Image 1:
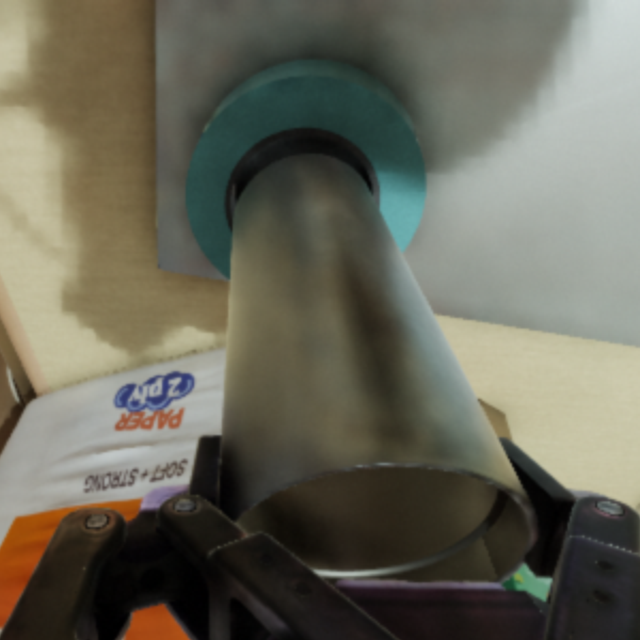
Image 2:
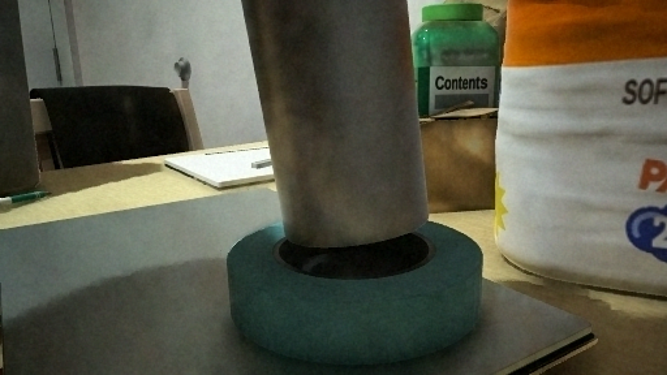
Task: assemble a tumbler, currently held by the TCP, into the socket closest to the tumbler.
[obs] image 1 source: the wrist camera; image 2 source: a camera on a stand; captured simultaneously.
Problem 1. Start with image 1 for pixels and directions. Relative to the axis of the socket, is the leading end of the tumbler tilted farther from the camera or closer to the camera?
Farther
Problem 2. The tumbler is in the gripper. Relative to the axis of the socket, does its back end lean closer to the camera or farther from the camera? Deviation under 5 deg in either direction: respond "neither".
neither
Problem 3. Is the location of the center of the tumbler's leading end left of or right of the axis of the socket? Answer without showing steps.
Right
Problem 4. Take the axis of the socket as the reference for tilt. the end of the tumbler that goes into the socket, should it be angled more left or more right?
right
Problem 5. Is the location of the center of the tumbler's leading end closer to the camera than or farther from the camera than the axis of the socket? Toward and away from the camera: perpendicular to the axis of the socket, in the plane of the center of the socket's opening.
Farther
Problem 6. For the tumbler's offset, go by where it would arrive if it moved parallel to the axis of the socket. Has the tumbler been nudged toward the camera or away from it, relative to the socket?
Away from it
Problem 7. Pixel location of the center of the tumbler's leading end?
(301, 223)
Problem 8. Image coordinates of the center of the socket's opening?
(300, 207)
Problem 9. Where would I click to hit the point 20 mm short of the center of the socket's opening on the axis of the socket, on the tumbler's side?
(298, 226)
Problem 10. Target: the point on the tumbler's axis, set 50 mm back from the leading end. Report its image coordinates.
(312, 273)
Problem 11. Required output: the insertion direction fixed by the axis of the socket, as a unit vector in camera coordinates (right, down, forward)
[0.17, -0.71, 0.68]
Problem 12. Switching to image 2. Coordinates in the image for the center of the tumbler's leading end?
(357, 227)
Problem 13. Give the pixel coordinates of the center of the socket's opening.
(353, 246)
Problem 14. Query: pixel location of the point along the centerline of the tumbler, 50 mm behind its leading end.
(342, 128)
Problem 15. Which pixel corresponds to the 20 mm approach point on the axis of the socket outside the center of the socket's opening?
(352, 208)
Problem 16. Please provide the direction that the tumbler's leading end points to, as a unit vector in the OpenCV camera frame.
[0.15, 0.98, 0.15]
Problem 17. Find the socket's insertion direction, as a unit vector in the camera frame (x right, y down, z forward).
[0.03, 0.97, 0.23]
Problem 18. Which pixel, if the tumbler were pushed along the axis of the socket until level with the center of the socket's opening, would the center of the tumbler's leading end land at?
(357, 244)
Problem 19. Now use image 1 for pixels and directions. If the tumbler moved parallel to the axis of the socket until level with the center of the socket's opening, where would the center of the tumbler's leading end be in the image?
(302, 215)
